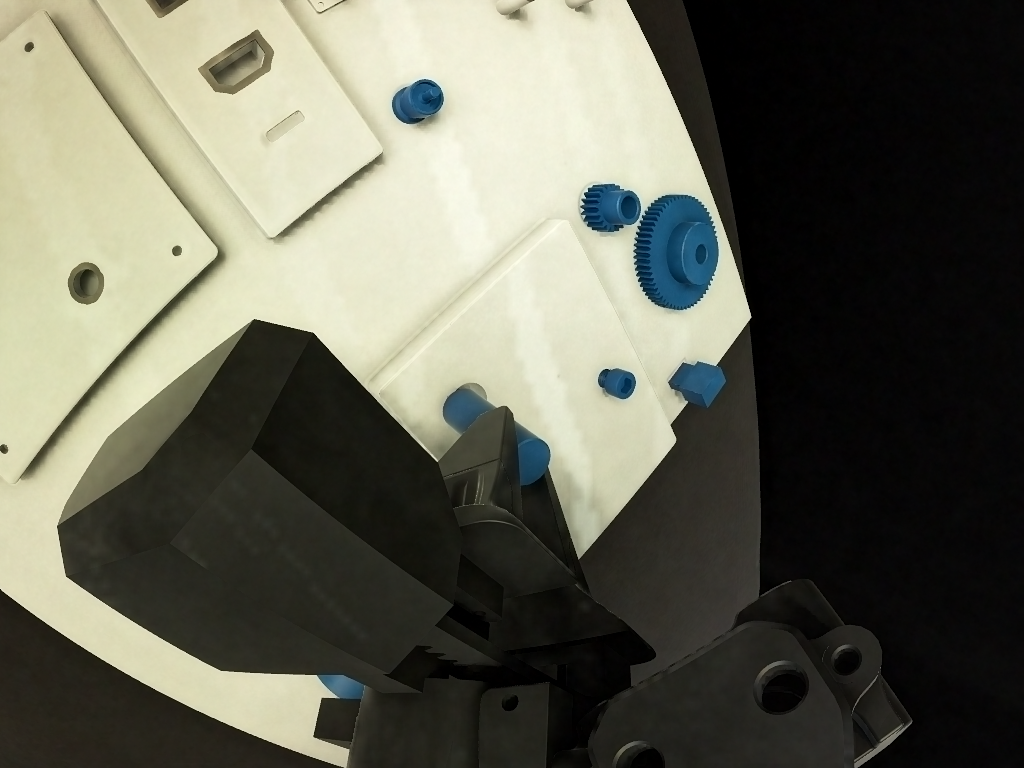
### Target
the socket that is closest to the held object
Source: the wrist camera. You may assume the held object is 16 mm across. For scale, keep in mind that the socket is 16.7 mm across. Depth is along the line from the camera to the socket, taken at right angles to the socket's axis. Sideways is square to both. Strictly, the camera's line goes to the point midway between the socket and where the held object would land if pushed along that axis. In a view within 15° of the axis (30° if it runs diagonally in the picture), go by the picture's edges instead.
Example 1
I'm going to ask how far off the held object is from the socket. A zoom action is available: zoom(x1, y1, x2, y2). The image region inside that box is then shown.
zoom(380, 330, 550, 500)
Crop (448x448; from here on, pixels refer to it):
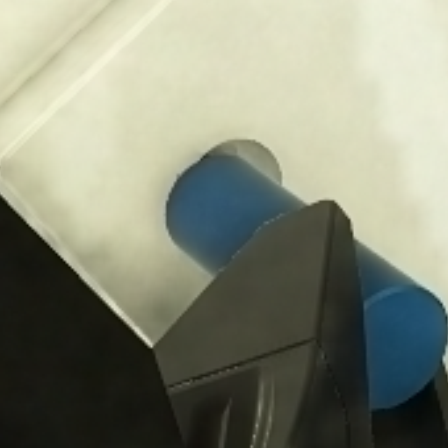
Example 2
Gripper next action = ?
Swing the held object's tail end 5° toward the top of the picture, pivoting on its leading end. Shift the held object 2.9 mm toward the top of the picture and 5.1 mm to the far side. Then push it straight in.
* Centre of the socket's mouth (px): (234, 194)
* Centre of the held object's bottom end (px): (214, 206)
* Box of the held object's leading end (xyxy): [163, 153, 264, 257]
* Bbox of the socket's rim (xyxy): [184, 140, 282, 248]
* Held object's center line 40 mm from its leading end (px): (354, 319)
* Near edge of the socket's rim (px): (193, 170)
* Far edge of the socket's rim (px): (274, 217)
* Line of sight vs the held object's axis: 33°
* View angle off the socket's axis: 34°
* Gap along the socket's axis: 4.5 mm
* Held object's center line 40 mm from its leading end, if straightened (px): (373, 297)
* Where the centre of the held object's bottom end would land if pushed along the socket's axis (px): (200, 197)
